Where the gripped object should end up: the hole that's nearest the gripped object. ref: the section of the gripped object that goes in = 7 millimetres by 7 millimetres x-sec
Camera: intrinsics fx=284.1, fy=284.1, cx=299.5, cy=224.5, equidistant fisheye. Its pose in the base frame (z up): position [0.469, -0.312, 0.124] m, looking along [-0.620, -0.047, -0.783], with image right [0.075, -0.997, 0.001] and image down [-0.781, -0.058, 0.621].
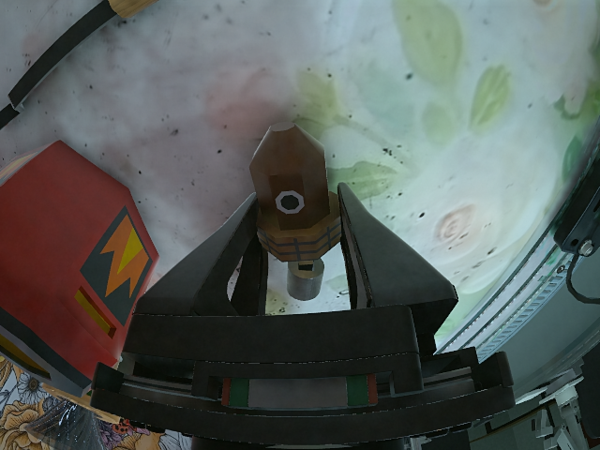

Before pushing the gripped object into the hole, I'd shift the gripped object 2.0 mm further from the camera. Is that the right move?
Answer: No. That move goes the wrong way. Swing the gripped object's tail end 12° to the right and 3° further from the camera, pivoting on its leading end. Turn it 2° anticlockwise, as seen from its tail end. Shift the gripped object 2.0 mm nearer to the camera. Then push it straight in.

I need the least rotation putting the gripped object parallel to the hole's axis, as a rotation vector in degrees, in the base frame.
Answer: [0, 2, -12]

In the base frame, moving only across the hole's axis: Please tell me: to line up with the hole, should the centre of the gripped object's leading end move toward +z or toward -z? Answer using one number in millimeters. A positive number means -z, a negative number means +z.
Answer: -2.0

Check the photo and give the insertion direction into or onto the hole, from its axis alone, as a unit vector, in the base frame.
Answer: [-1.00, 0.00, 0.00]

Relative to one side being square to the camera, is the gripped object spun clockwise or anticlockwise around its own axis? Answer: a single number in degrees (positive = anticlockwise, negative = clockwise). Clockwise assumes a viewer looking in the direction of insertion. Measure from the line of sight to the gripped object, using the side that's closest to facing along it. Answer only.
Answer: -9

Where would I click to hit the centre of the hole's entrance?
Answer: (306, 264)

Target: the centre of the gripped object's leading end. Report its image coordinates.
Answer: (306, 259)

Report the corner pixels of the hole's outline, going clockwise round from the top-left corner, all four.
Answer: (298, 258), (313, 259), (314, 270), (298, 270)

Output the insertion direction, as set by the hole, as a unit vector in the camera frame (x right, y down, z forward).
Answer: [-0.07, 0.78, 0.62]

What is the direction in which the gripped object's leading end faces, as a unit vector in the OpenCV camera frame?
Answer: [0.14, 0.75, 0.64]

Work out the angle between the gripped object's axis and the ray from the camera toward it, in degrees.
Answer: 43

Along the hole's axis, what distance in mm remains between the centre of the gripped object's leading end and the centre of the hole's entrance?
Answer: 1.5 mm

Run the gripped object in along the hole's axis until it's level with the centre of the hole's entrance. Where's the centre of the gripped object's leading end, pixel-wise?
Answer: (306, 261)

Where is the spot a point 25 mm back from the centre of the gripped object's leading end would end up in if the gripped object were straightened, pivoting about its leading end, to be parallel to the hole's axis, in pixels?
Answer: (311, 220)
